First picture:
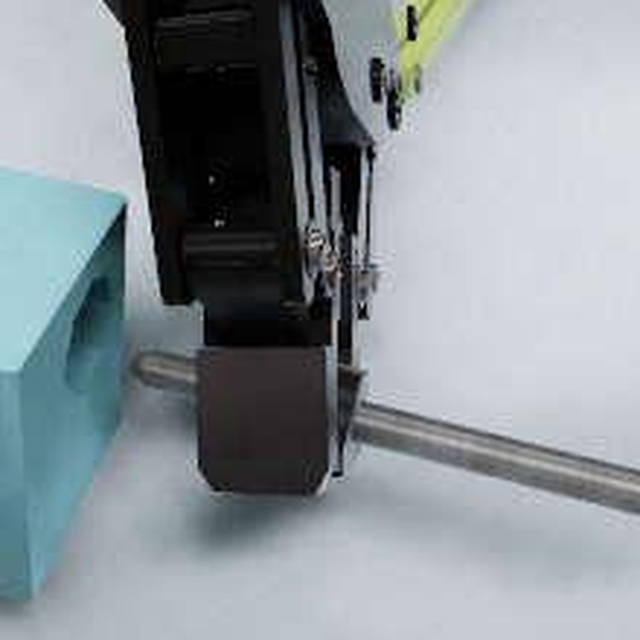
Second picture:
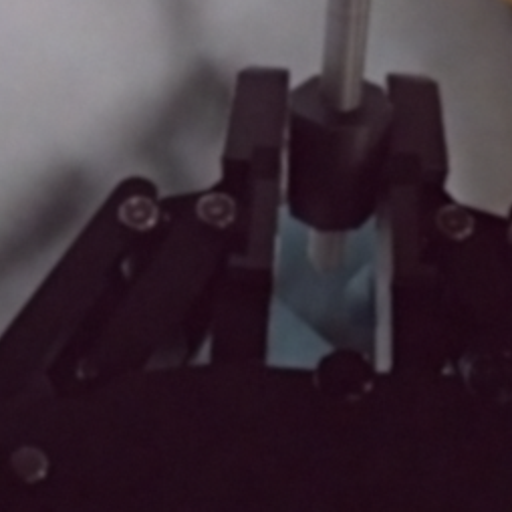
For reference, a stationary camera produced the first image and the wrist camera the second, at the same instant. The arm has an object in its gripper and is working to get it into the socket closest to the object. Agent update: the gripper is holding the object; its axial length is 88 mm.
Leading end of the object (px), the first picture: (134, 363)
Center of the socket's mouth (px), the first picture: (89, 337)
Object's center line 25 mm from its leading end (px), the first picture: (290, 403)
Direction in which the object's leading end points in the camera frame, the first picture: [-0.94, -0.22, 0.27]
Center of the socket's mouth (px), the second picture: (397, 295)
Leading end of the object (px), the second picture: (325, 267)
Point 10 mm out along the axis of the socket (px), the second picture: (396, 254)
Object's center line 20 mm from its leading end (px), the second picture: (333, 178)
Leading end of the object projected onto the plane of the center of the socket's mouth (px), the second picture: (327, 285)
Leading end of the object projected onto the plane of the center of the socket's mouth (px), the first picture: (105, 356)

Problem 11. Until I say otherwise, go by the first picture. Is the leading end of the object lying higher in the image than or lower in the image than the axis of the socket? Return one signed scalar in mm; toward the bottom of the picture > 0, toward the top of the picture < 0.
2.1

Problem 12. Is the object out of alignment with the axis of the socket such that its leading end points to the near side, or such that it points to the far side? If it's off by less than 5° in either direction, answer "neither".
Far side

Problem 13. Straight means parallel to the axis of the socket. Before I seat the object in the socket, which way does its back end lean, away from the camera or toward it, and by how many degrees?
Toward the camera, by 8 degrees.

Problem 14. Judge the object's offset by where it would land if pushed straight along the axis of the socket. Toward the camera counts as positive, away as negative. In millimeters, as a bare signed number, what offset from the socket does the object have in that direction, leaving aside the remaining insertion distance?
-12.0

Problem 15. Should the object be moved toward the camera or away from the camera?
toward the camera
